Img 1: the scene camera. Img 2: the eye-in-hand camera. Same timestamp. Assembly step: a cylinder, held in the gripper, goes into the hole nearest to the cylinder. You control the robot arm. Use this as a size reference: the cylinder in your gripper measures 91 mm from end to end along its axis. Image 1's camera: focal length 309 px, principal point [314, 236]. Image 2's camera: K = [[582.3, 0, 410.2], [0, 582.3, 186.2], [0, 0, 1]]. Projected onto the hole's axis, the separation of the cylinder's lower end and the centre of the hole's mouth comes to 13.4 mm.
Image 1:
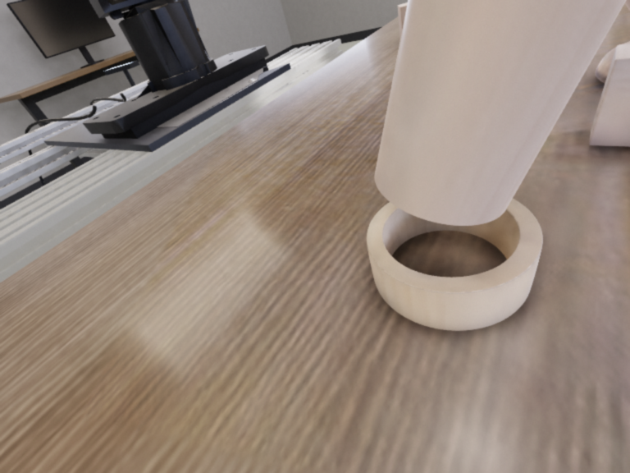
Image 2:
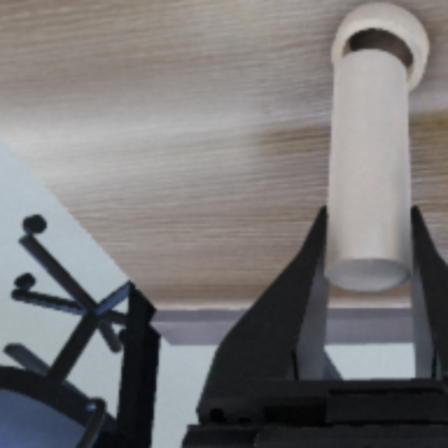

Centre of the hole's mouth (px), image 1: [445, 228]
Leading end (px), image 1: [438, 184]
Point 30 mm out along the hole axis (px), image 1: [446, 115]
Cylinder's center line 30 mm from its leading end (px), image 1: [492, 36]
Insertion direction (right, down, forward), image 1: [0.26, 0.74, 0.62]
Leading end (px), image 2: [370, 75]
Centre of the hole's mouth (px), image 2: [377, 61]
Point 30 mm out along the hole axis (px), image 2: [363, 102]
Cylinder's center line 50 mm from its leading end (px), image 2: [370, 174]
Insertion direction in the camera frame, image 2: [0.15, -0.70, 0.70]
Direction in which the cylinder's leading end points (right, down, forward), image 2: [-0.03, -0.85, 0.52]
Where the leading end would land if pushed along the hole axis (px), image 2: [376, 58]
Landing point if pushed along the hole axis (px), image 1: [438, 227]
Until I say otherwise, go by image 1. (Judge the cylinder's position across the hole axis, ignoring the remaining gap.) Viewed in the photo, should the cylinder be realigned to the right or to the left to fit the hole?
Right
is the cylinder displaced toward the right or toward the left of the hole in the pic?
toward the left
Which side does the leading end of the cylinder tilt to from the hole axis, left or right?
Left
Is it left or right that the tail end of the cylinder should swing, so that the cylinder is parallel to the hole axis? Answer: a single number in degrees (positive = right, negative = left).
-17
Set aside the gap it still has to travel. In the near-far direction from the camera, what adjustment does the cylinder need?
Move it nearer the camera.
